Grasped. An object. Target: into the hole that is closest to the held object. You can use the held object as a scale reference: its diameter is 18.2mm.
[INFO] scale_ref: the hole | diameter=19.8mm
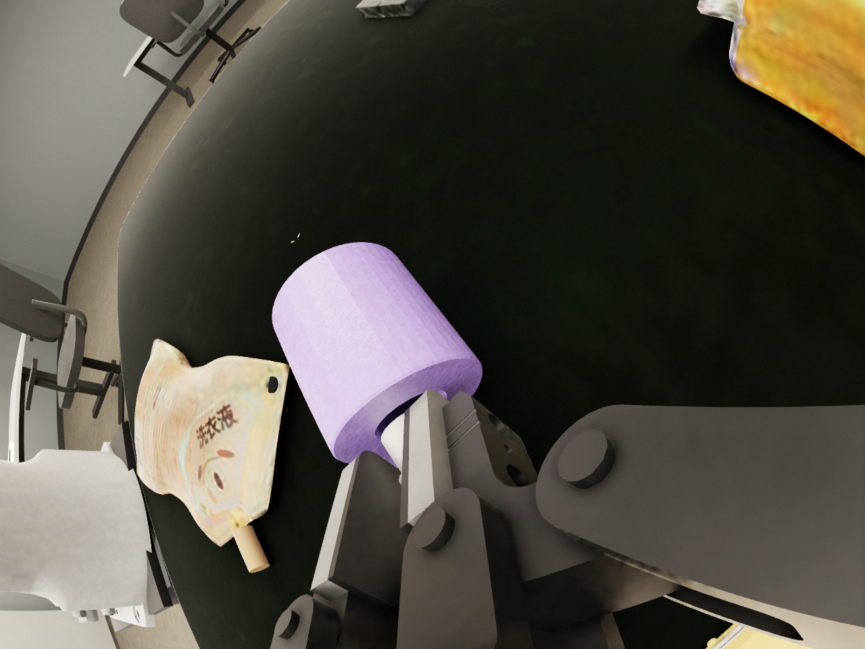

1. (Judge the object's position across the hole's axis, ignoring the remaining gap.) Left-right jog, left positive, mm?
-1.7 mm

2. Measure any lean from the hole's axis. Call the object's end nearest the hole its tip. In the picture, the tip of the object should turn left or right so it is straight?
right
